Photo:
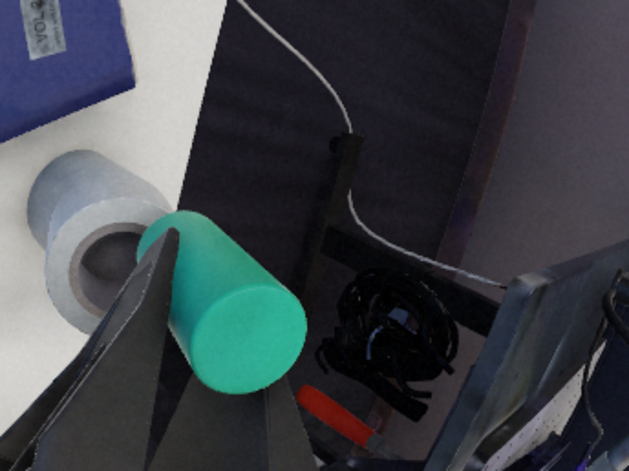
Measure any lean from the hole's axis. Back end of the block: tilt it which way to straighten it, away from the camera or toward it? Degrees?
Toward the camera, 2°
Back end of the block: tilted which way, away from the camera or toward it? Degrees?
Away from the camera, 2°
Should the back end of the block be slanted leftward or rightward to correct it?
It should be slanted leftward.
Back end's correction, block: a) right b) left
b
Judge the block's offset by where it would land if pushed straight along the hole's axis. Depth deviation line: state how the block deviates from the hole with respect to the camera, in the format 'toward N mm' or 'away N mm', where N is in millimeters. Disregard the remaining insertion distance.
toward 4.0 mm
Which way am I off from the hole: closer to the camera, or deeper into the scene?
Closer to the camera.
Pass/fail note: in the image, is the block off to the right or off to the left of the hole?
Off to the right
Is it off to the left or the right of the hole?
right
